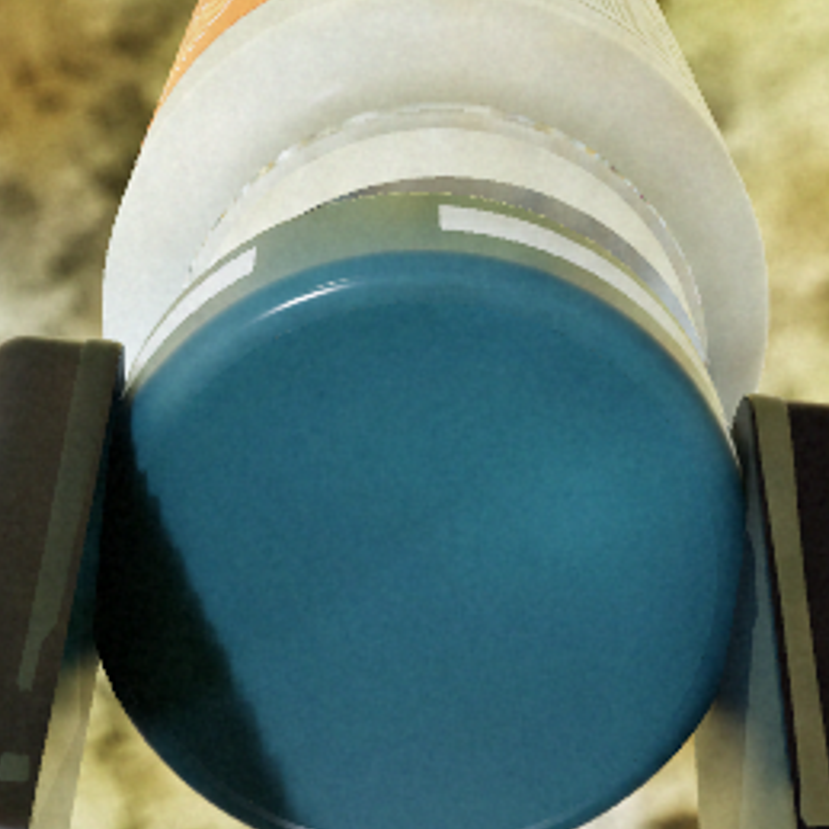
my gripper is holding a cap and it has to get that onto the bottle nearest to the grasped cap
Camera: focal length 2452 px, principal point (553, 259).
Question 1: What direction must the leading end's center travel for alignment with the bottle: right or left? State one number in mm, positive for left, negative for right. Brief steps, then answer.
Leading end at (419, 487), bottle at (444, 440)
Gap along the axis ≈ 8.7 mm
Pushed straight on, it lands at (417, 435)
Its miss has a component of 25.9 px left
Scale that way ≈ 15.2 px/mm
Offset = 25.9 / 15.2 = 1.7 mm
Answer: -1.7
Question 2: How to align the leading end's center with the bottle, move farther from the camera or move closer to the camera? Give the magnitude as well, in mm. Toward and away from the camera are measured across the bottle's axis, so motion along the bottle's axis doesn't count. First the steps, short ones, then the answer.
Leading end at (419, 487), bottle at (444, 440)
Gap along the axis ≈ 8.7 mm
Pushed straight on, it lands at (417, 435)
Its miss has a component of 6.6 px closer to the camera
Scale that way ≈ 14.11 px/mm
Offset = 6.6 / 14.11 = 0.5 mm
Answer: Farther, 0.5 mm
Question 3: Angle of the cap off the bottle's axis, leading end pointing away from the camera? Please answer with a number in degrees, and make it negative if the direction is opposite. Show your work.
If it were straight, the cap would be seen about 23° from end-on
It's seen about 23° from end-on
Its rear end leans 23 - 23 = 0°
Answer: 0
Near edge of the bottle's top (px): (435, 174)
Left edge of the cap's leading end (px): (106, 499)
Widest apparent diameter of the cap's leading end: 622 px
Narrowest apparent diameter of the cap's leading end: 570 px
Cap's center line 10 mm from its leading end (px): (420, 555)
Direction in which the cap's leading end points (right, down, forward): [-0.06, -0.31, 0.95]
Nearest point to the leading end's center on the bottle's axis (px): (446, 493)
